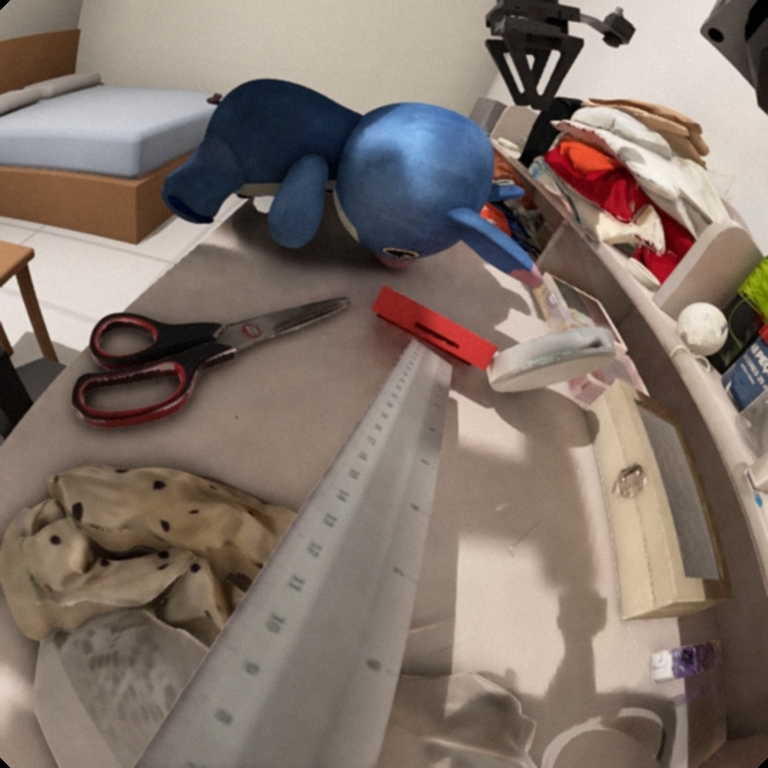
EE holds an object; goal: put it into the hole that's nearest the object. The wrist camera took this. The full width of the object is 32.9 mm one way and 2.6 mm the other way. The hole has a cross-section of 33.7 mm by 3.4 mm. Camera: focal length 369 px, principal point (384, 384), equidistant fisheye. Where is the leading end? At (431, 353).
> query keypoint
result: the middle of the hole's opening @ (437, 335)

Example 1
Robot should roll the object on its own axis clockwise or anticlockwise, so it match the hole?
anticlockwise

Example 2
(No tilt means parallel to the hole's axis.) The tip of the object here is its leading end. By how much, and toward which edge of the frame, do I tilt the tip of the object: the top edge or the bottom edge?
8.8° toward the bottom edge

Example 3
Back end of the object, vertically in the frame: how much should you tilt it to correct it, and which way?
8.8°, up

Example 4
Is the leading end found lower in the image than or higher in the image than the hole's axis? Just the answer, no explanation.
Lower

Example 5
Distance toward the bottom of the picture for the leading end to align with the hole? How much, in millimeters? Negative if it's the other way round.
-11.8

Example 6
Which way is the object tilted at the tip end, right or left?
Right

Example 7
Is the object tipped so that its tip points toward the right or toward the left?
Its tip points toward the right.

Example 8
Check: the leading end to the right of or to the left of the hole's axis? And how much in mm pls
3.4 mm left

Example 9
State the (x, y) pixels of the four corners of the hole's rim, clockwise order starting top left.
(415, 321), (460, 345), (457, 349), (413, 325)

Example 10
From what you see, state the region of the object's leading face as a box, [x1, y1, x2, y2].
[410, 337, 452, 369]

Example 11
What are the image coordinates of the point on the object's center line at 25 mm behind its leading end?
(428, 363)

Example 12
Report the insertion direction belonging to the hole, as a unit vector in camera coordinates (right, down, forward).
[0.08, -0.18, 0.98]

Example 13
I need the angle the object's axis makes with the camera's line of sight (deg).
15.3

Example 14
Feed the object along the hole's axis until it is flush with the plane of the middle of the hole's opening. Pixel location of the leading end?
(431, 353)

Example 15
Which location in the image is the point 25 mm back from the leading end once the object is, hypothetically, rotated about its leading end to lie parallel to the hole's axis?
(433, 357)
